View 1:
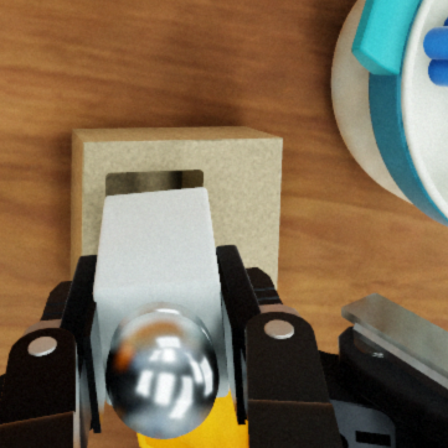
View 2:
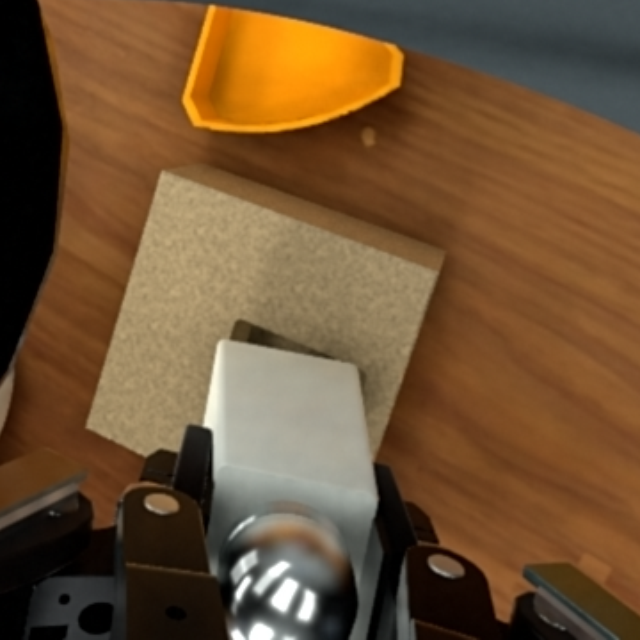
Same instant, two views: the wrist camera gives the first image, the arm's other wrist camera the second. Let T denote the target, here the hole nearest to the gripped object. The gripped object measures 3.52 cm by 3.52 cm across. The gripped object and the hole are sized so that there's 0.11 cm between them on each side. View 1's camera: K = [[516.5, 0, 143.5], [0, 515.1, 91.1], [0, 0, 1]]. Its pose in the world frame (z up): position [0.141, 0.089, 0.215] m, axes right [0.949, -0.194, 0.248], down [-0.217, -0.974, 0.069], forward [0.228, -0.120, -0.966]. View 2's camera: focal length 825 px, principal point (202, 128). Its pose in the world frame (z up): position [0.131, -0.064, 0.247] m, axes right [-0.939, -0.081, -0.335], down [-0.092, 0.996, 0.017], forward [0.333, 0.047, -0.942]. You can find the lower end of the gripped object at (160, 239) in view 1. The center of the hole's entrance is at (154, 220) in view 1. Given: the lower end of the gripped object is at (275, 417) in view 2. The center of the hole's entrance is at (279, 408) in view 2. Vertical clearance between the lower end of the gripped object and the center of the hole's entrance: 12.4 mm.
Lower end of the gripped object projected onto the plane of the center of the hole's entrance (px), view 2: (287, 401)
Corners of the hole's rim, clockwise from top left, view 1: (105, 172), (203, 169), (201, 266), (104, 274)

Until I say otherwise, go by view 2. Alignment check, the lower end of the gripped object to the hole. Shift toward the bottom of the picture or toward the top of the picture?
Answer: Down
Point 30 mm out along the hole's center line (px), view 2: (247, 451)
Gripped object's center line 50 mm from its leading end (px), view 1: (161, 318)

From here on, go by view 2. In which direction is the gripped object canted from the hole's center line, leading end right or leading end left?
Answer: Left

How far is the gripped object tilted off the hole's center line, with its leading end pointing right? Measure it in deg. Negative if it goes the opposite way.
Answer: -16

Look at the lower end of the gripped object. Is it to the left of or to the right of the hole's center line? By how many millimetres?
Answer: Right, 2.2 mm

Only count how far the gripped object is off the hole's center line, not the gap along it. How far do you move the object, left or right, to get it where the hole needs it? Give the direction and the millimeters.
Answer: 2.2 mm left

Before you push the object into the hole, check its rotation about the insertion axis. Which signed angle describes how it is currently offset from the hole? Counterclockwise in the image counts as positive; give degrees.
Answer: +7°

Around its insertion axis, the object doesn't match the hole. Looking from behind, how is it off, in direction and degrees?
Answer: Counter-clockwise by 7°
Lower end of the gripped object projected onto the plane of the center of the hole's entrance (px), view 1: (150, 228)
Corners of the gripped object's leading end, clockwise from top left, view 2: (219, 336), (358, 363), (332, 498), (195, 470)

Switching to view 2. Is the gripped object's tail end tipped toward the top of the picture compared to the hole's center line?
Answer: No

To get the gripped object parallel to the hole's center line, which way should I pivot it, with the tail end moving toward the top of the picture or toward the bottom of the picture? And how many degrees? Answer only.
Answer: Up, 2°

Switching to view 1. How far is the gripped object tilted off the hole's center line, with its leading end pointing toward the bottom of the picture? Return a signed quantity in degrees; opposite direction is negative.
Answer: -2
